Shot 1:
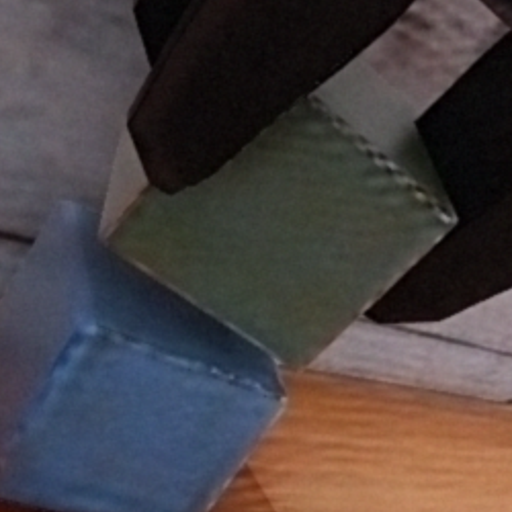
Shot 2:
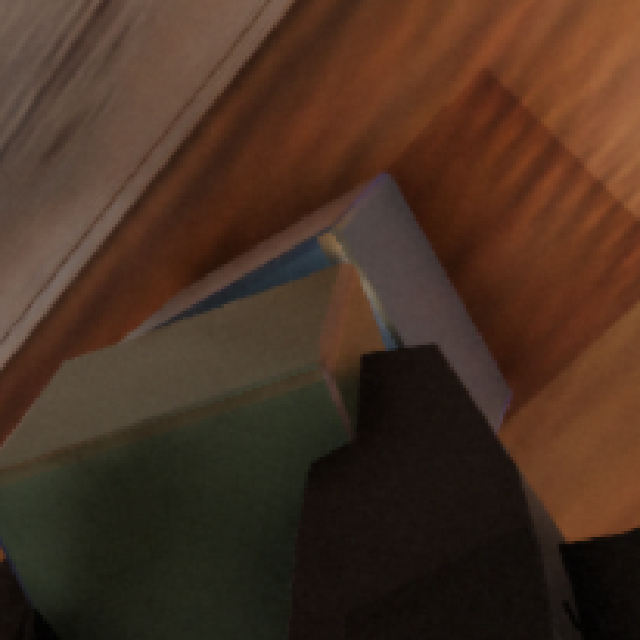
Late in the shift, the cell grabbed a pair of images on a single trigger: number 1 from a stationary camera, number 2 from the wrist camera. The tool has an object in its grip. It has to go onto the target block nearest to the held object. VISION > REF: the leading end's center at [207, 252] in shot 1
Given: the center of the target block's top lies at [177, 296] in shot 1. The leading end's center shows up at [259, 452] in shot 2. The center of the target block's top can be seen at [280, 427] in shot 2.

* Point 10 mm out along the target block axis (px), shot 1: [216, 239]
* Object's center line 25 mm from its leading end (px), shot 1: [334, 118]
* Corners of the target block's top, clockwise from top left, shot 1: [60, 193], [250, 275], [295, 400], [82, 324]
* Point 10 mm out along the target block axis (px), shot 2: [253, 463]
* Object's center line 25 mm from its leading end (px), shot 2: [223, 568]
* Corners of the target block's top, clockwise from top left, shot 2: [86, 366], [329, 224], [481, 490], [237, 602]
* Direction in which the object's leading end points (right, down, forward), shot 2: [0.13, -0.45, 0.88]
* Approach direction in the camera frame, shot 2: [0.28, -0.43, 0.86]
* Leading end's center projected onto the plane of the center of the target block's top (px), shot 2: [279, 425]
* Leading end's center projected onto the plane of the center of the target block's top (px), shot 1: [178, 296]
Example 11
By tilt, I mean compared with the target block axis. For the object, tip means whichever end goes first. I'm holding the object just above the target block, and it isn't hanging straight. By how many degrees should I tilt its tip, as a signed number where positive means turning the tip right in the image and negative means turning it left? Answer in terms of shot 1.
8°
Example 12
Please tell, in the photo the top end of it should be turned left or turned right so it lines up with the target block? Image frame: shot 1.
left
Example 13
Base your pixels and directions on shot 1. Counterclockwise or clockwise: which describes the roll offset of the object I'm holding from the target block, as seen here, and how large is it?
Clockwise, 11°.
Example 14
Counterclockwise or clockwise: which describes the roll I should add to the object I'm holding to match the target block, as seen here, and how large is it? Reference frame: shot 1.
Counterclockwise, 11°.
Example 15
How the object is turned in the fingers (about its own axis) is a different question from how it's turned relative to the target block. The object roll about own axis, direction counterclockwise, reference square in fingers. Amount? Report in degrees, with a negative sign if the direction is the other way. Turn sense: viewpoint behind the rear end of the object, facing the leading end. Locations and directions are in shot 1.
-11
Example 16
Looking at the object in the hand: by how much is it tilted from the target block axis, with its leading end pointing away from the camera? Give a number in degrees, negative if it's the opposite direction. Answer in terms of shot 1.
1
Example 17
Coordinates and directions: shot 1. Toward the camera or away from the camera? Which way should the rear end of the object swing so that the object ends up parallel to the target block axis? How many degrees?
Away, 1 degree
